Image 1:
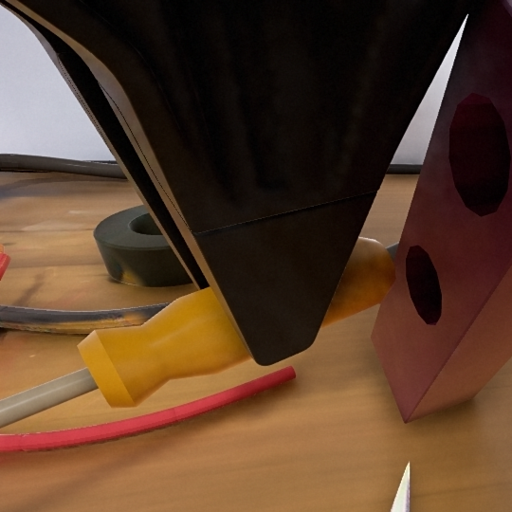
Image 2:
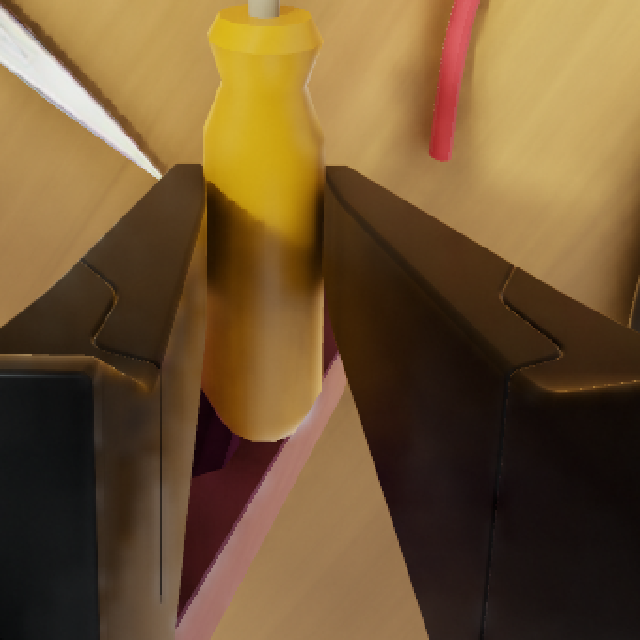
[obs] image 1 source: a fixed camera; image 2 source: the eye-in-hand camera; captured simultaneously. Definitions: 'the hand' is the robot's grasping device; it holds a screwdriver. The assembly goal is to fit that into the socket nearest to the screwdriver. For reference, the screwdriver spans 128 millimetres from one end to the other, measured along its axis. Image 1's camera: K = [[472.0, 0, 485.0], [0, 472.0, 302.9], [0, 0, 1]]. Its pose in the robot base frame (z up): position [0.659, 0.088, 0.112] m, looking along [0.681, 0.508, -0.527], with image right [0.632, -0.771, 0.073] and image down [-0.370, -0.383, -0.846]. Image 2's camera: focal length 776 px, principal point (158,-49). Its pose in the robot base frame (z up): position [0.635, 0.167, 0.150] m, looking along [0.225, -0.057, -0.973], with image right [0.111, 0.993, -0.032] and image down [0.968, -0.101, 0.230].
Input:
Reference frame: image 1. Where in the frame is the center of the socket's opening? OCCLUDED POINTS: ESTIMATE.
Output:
(422,285)
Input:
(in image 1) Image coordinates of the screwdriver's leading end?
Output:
(384,262)
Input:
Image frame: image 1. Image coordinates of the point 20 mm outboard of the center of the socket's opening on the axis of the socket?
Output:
(336,305)
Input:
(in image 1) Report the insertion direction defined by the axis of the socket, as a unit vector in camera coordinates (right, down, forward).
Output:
[0.84, -0.23, 0.48]
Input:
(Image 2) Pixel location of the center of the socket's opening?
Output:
(175,416)
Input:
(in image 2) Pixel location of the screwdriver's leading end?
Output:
(259,415)
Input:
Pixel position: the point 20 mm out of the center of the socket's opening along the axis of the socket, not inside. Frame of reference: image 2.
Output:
(206,298)
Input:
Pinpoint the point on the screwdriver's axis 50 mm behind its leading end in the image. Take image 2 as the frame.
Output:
(264,74)
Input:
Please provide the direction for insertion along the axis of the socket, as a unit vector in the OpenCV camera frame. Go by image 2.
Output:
[-0.21, 0.95, 0.23]
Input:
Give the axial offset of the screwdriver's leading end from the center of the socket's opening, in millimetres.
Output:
4.8 mm
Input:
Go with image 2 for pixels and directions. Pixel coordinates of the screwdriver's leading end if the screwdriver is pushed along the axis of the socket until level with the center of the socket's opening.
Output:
(251,442)
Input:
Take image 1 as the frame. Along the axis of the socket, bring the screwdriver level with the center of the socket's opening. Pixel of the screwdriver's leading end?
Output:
(403,258)
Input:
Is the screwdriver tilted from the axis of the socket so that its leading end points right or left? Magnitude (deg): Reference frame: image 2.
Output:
Right, 13°
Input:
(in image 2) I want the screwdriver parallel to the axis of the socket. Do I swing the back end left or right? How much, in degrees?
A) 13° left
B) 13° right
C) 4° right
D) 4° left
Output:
B
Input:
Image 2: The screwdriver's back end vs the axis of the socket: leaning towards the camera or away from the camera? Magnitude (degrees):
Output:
0°
